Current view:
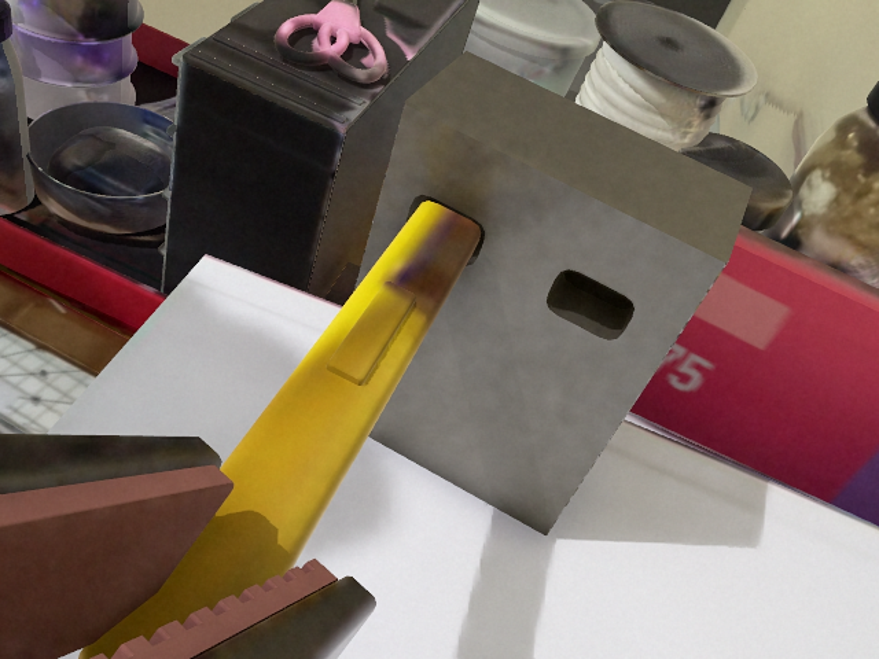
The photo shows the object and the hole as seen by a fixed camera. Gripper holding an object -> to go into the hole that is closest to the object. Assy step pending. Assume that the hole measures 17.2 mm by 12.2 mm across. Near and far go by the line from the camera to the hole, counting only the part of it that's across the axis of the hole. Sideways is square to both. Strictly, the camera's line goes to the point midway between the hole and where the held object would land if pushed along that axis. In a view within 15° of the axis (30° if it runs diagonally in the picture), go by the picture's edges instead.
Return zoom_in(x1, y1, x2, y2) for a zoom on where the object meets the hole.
zoom_in(300, 90, 600, 390)
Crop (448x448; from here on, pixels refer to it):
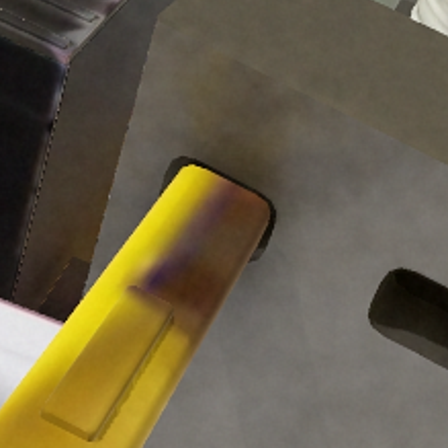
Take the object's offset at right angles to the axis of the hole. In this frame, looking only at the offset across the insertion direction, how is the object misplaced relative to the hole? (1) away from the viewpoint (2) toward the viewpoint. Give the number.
2
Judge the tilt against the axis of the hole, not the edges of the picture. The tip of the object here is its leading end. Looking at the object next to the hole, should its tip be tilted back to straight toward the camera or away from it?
Its tip should be tilted back toward the camera.
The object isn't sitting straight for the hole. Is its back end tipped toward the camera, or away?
Toward
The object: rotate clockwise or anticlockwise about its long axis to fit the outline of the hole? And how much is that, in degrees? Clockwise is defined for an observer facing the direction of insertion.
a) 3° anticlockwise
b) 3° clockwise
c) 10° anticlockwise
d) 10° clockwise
a
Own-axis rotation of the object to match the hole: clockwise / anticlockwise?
anticlockwise
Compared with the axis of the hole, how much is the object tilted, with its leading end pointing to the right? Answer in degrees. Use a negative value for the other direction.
-4
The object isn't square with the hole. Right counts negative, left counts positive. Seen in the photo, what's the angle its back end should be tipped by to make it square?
4°
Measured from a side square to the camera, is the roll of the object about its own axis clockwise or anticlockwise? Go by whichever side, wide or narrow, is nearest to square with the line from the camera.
anticlockwise
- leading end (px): (222, 202)
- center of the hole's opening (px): (216, 209)
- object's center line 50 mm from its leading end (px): (89, 405)
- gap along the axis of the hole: 2.6 mm
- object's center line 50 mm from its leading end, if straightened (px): (36, 419)
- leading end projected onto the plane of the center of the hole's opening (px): (230, 193)
